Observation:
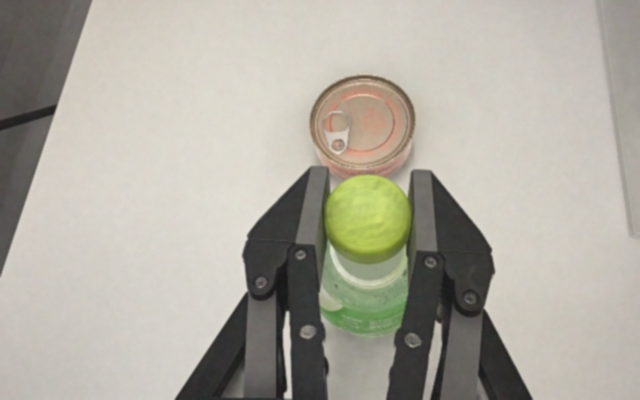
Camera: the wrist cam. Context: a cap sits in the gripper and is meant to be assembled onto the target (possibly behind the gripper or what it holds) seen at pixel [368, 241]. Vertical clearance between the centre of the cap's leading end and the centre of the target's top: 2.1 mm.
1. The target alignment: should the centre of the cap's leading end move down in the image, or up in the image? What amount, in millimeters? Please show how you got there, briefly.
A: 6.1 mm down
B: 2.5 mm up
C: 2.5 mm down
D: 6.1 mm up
Lower end at (367, 223), target at (368, 241)
Gap along the axis ≈ 2.1 mm
Pushed straight on, it lands at (367, 224)
Its miss has a component of 16.1 px up in the image
Scale that way ≈ 2.66 px/mm
Offset = 16.1 / 2.66 = 6.1 mm
=> A
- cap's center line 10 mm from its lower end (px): (367, 213)
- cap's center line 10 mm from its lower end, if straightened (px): (367, 215)
